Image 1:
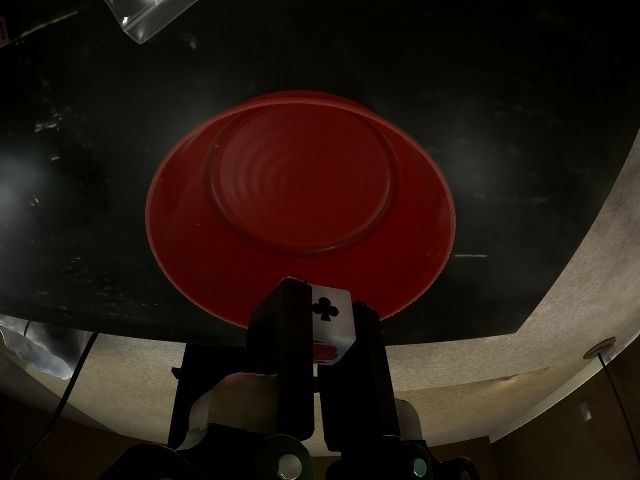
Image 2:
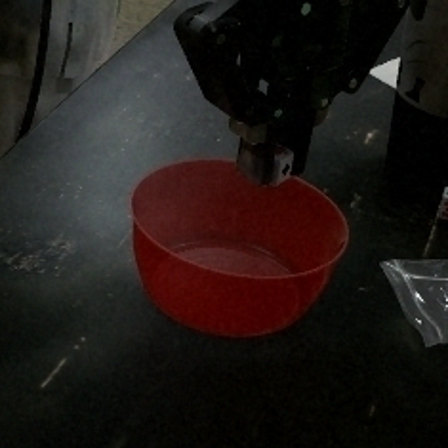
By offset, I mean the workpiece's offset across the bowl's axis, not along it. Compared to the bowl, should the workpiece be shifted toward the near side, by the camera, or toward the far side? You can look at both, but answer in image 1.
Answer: Toward the far side, 13 mm.
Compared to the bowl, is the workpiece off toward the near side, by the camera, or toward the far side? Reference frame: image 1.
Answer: Toward the near side, 13 mm.
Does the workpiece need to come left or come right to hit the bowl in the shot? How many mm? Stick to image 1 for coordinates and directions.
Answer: Left, 5 mm
